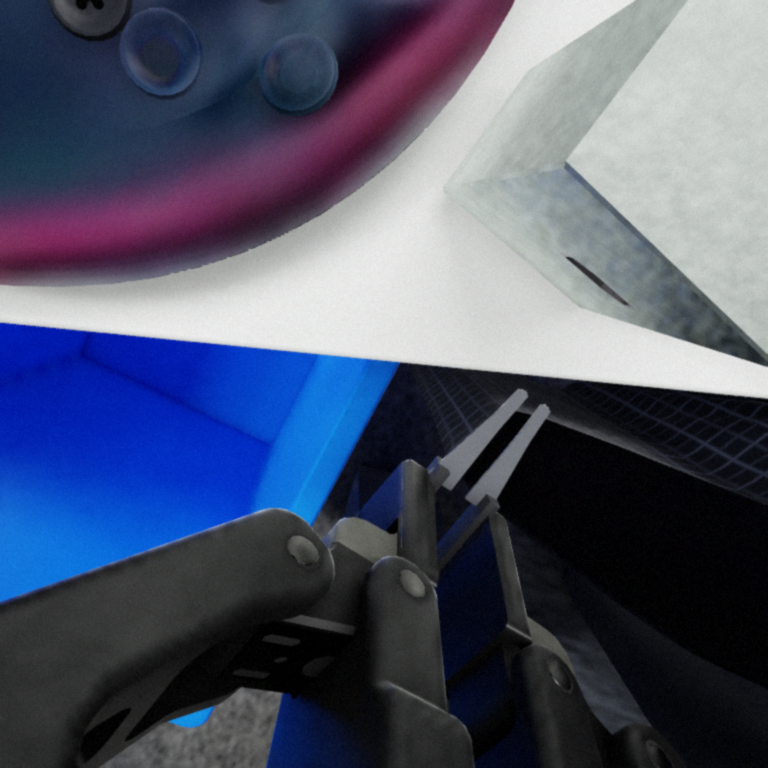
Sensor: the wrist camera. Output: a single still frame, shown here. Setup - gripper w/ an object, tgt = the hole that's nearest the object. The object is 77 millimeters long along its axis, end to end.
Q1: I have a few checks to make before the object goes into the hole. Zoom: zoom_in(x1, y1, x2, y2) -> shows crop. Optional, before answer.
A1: zoom_in(310, 250, 730, 670)
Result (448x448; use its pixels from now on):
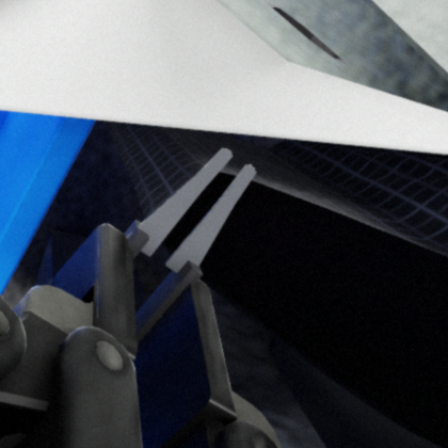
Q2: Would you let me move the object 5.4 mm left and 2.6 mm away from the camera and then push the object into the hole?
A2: Not yet. Swing the object's rear end 4 degrees toward the camera, pivoting on its leading end. Then make that move, and guide it straight in.
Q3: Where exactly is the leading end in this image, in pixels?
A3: x=241, y=158
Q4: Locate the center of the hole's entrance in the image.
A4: x=307, y=33
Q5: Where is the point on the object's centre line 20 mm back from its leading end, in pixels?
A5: x=180, y=232
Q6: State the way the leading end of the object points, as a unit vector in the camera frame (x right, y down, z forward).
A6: [0.58, -0.79, -0.21]
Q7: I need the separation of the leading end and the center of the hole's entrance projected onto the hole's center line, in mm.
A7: 27.8
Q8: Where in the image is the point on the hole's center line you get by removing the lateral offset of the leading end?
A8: x=219, y=142
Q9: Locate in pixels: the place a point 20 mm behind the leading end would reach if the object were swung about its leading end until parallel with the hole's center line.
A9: x=179, y=233
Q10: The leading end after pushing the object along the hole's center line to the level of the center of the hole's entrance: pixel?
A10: x=331, y=46
